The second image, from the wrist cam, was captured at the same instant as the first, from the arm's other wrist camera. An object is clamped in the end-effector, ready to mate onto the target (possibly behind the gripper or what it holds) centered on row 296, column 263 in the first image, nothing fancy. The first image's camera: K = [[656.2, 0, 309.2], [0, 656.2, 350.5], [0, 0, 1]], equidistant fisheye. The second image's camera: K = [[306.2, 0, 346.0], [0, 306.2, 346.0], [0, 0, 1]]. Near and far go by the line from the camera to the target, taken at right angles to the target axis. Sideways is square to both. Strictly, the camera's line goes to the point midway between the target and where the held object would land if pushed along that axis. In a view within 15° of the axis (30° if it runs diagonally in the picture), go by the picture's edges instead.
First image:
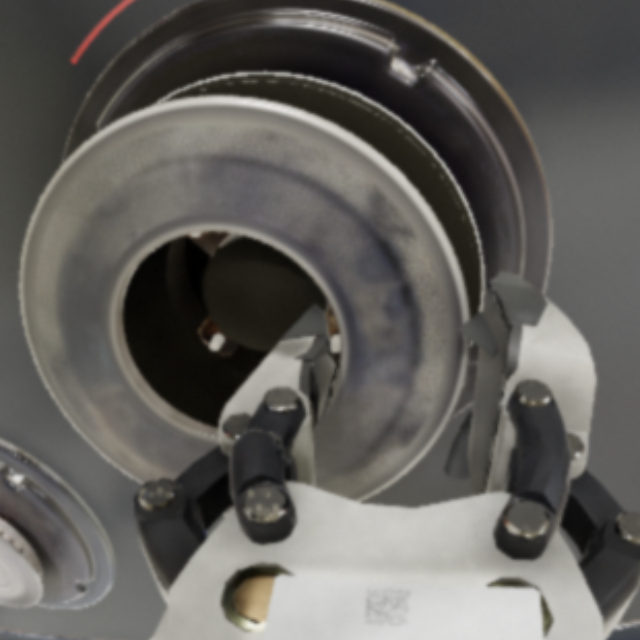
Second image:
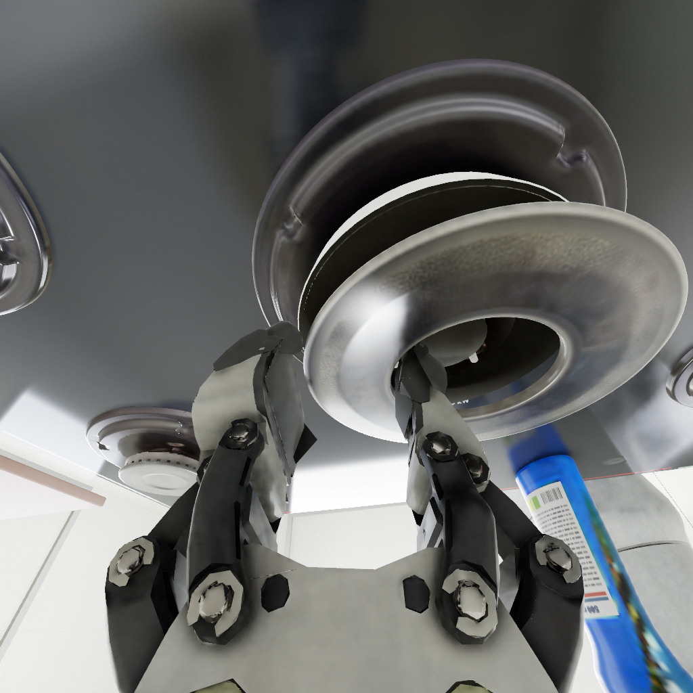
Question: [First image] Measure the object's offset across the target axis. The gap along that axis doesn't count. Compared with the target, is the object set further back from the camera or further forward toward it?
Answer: Further back
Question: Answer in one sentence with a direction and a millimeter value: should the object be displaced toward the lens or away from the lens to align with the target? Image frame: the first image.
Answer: It should be displaced 5.6 mm toward the lens.
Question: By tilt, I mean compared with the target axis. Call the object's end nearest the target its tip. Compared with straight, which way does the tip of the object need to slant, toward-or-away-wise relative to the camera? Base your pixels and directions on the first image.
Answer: Toward the camera
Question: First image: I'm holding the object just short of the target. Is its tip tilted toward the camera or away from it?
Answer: Away from the camera.
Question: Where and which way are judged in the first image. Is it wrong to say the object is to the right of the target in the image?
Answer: Yes
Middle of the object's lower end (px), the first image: [228, 336]
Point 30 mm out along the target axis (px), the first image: [236, 344]
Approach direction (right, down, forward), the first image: [0.18, -0.51, 0.84]
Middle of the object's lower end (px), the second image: [469, 369]
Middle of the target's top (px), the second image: [442, 340]
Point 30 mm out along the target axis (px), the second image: [461, 393]
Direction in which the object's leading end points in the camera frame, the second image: [-0.01, -0.75, 0.66]
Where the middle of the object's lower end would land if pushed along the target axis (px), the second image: [456, 334]
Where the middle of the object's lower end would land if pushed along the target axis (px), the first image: [246, 304]
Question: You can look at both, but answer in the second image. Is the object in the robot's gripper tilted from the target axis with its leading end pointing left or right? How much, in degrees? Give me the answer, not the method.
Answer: Right, 2°
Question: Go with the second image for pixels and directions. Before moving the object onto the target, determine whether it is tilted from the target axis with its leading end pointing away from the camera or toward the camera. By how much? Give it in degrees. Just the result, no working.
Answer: Toward, 2°
